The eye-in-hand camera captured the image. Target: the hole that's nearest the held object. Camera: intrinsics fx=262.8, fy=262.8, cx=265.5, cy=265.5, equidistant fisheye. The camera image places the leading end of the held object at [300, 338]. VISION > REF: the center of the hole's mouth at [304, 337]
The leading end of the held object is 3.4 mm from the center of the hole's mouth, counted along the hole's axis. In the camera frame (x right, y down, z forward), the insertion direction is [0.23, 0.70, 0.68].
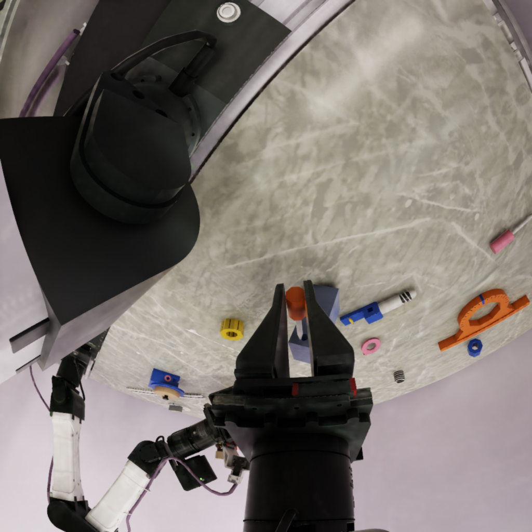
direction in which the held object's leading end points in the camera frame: [0.16, 0.65, 0.74]
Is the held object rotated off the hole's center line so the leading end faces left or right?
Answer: left
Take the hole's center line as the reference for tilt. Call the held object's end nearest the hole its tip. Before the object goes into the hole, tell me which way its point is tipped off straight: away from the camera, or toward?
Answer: Away
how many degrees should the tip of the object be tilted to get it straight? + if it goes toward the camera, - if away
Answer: +5.2°
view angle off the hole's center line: 30.3 deg
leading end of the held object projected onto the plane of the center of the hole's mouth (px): [301, 340]
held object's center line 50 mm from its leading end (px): [297, 311]
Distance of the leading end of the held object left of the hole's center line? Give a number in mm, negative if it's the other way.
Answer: +3.6
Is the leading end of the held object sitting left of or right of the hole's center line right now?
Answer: left
